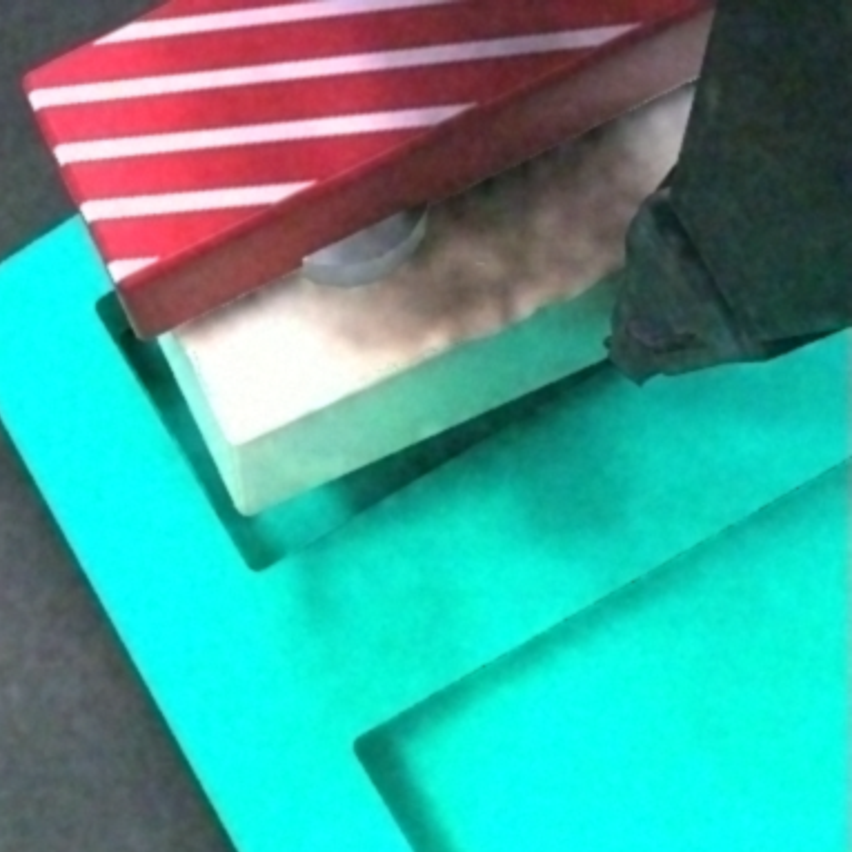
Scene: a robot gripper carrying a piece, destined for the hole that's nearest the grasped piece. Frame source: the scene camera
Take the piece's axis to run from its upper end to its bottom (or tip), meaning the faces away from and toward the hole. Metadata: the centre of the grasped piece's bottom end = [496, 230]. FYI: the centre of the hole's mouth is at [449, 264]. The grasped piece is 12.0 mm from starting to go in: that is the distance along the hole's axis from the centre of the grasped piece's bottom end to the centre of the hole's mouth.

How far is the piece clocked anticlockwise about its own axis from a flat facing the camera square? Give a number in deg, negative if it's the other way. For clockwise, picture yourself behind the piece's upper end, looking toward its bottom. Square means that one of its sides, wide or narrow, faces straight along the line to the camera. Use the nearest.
34

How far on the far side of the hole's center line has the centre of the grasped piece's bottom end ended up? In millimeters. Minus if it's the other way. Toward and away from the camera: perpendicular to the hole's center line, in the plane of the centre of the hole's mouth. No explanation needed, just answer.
-0.7

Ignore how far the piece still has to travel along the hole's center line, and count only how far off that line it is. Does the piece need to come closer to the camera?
No.

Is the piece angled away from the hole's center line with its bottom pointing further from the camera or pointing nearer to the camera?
nearer

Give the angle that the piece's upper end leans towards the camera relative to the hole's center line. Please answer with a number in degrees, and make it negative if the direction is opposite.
-7

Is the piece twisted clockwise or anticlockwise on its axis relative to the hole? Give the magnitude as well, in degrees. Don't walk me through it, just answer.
6° clockwise

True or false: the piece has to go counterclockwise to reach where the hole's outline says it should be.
True.
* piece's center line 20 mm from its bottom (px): [515, 109]
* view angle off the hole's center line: 21°
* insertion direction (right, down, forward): [0.21, 0.16, 0.96]
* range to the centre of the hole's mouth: 14.2 cm
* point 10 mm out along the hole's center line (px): [452, 228]
